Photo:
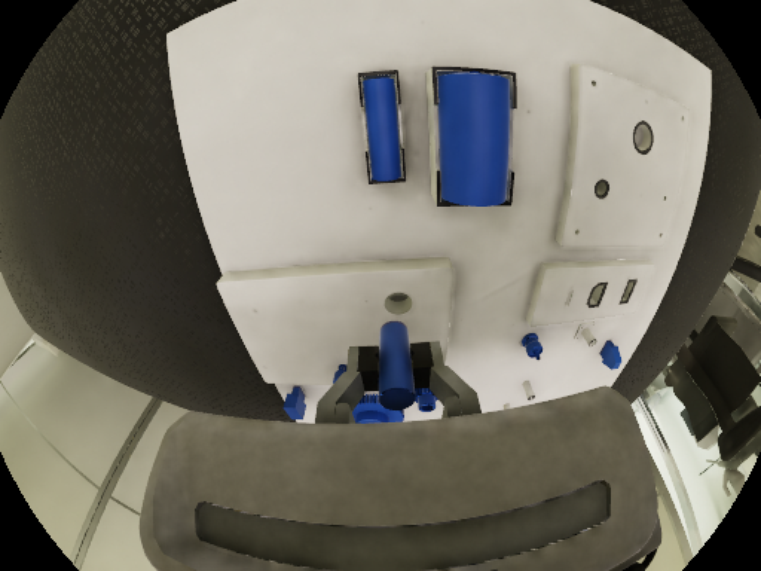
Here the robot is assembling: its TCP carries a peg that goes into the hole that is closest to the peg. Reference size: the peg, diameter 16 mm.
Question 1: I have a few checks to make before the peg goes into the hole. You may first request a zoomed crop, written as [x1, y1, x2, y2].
[290, 260, 460, 430]
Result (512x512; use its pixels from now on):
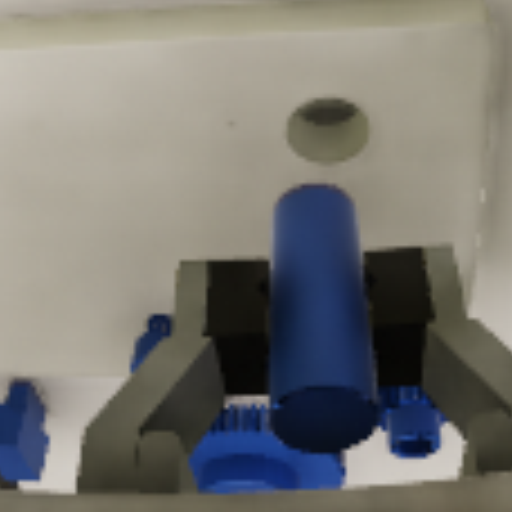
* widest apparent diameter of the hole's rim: 84 px
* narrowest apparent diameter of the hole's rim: 66 px
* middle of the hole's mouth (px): (327, 132)
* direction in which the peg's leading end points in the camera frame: [0.01, -0.47, 0.88]

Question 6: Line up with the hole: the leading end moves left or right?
right
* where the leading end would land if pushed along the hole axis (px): (313, 150)
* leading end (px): (314, 216)

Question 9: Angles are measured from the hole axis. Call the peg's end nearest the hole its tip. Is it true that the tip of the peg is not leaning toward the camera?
Yes
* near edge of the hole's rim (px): (326, 98)

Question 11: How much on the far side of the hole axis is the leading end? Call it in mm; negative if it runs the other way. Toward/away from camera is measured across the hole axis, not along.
4.5

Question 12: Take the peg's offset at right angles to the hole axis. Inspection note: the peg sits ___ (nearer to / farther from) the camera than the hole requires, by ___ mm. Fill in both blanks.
Farther from, 4.5 mm
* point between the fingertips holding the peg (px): (316, 271)
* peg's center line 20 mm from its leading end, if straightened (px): (315, 297)
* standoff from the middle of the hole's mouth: 19.3 mm
